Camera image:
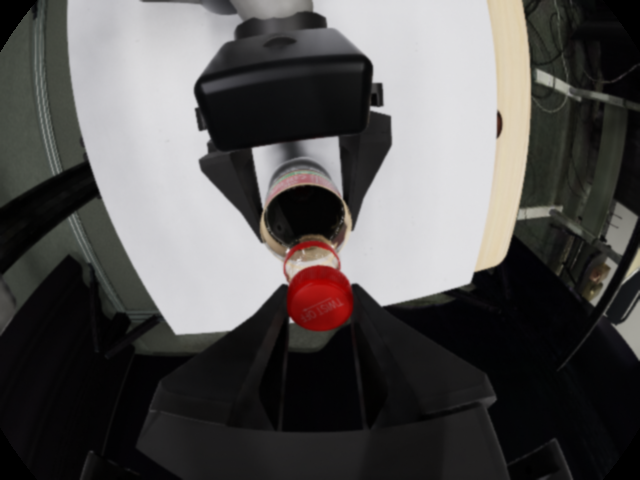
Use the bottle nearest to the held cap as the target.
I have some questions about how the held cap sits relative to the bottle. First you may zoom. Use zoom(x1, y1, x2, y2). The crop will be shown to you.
zoom(270, 240, 370, 340)
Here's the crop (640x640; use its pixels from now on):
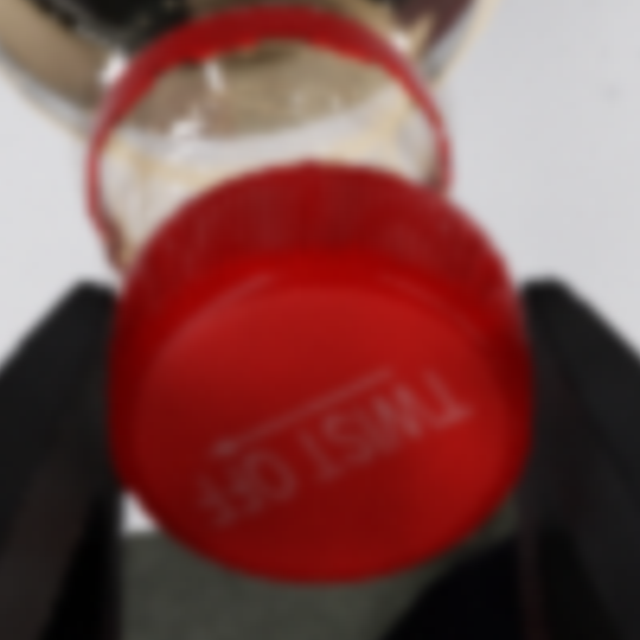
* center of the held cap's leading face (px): [318, 334]
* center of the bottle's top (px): [284, 280]
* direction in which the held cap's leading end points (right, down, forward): [-0.02, -0.40, 0.92]
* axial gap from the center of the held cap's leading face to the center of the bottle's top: 6.6 mm
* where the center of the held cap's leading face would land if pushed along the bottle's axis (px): [308, 276]
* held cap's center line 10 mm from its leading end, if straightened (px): [334, 429]
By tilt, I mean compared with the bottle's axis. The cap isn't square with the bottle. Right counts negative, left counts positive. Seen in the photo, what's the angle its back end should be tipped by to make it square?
-5°
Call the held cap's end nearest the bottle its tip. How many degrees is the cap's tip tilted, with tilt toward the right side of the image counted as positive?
5°
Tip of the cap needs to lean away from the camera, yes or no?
No
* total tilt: 8°
